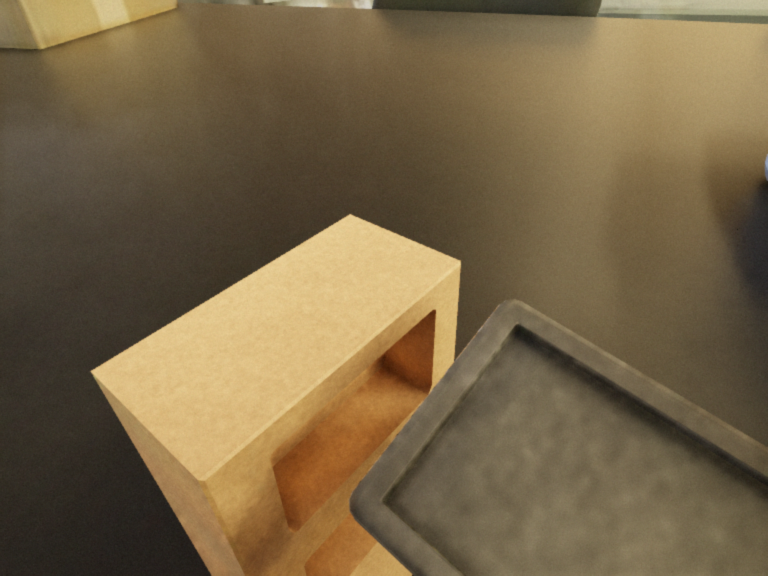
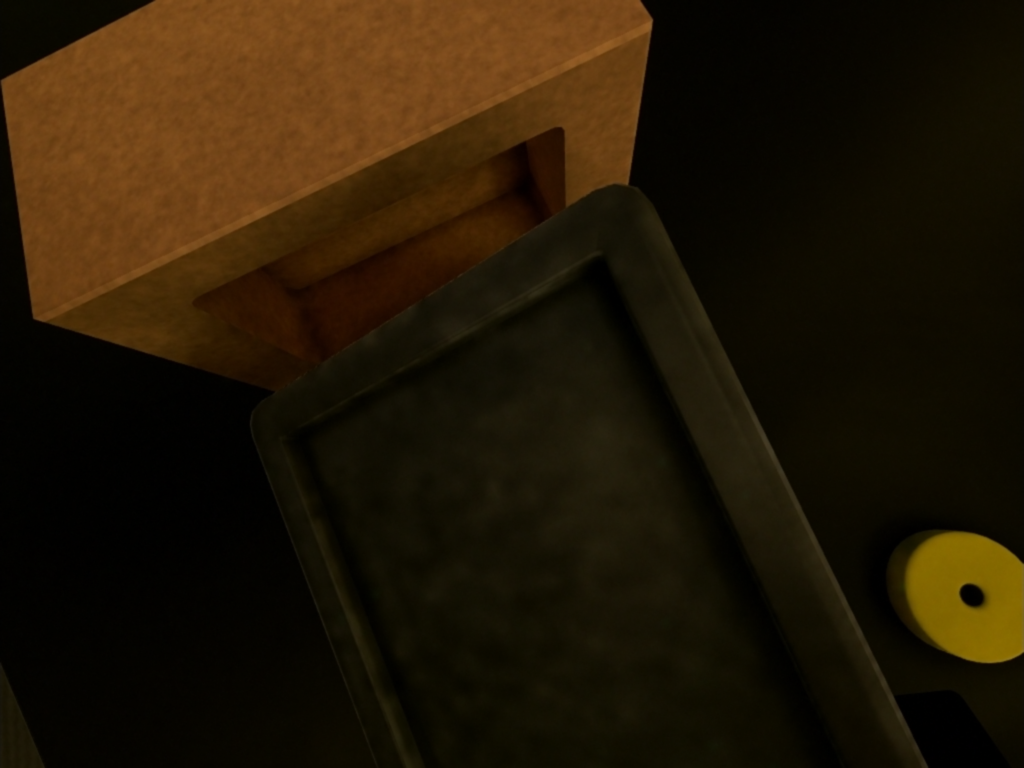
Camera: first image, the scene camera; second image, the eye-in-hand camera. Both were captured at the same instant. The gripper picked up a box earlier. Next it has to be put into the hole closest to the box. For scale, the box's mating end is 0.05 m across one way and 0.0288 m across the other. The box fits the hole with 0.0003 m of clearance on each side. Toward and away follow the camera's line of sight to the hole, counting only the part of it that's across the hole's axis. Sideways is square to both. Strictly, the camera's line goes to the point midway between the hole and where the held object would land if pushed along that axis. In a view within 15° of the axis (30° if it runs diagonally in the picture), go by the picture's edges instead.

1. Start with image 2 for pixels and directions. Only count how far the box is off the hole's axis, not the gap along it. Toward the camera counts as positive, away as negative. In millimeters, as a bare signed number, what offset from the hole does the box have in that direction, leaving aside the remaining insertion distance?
8.7
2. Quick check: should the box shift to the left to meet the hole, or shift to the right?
It should shift to the left.
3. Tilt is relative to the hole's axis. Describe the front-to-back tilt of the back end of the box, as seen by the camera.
Leaning away from the camera
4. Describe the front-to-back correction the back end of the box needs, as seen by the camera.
Leaning toward the camera
